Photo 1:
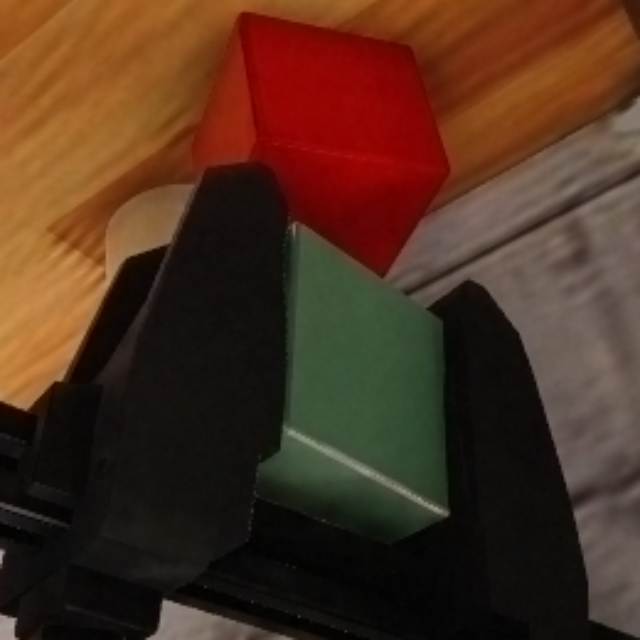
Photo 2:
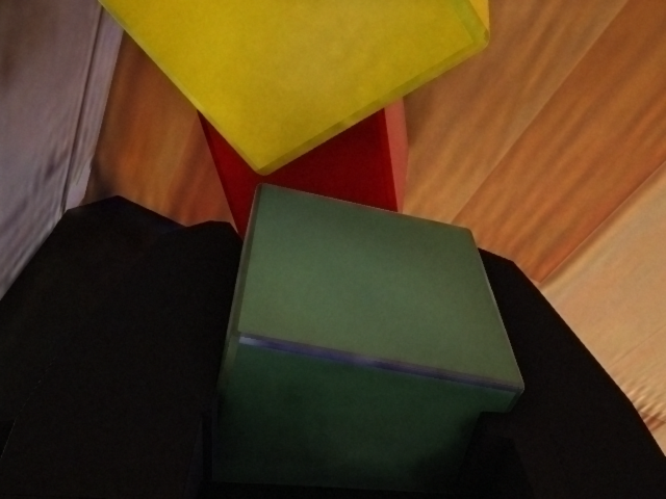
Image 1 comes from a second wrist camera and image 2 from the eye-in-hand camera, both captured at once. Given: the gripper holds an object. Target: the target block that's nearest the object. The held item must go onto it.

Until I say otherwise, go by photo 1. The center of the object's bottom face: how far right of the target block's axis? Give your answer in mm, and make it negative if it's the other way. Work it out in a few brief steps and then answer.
Leading end at (299, 323), target block at (323, 227)
Gap along the axis ≈ 22.6 mm
Pushed straight on, it lands at (277, 201)
Its miss has a component of 40.0 px left
Scale that way ≈ 6.74 px/mm
Offset = 40.0 / 6.74 = 5.9 mm
Final answer: -5.9
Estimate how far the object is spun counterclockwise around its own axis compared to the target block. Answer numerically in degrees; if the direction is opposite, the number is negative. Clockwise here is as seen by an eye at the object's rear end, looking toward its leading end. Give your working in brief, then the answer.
Across its leading end, its midline runs from (216, 272) to (373, 369)
Matched to the target block, that would run from (193, 297) to (400, 348)
So it's rolled about 24° clockwise
Final answer: -24
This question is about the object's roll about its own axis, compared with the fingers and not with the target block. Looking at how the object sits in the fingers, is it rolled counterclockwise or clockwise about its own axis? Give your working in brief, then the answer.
Across its leading end, its midline runs from (216, 272) to (373, 369)
Square in the fingers, that would run from (205, 280) to (384, 362)
So it's rolled about 9° clockwise
Final answer: clockwise
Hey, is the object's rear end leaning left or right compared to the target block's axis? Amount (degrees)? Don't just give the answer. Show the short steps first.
Leading end at (299, 323)
20 mm back along its center line: (292, 455)
If it were straight, that would be at (322, 454)
The difference has a component of 29.2 px left
At about 8.23 px/mm, that's 29.2 / 8.23 = 3.5 mm
Its rear end leans asin(3.5 / 20) = 10° that way, so its leading end points right
Final answer: 10° left
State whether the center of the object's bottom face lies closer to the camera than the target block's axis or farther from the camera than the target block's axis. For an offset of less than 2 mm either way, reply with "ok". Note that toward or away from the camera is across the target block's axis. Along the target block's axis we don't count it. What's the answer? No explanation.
closer
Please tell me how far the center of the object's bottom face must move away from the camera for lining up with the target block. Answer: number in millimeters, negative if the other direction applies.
7.7
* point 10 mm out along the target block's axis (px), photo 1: (334, 278)
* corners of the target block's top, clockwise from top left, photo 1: (260, 139), (456, 172), (374, 299), (202, 278)
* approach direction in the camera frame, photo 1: [-0.11, -0.82, 0.57]
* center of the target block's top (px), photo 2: (302, 178)
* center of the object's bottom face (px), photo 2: (339, 288)
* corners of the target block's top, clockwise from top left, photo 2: (192, 107), (380, 90), (400, 242), (240, 248)
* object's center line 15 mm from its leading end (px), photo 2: (341, 365)
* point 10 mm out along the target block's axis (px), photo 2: (290, 215)
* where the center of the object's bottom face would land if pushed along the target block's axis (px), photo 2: (357, 195)
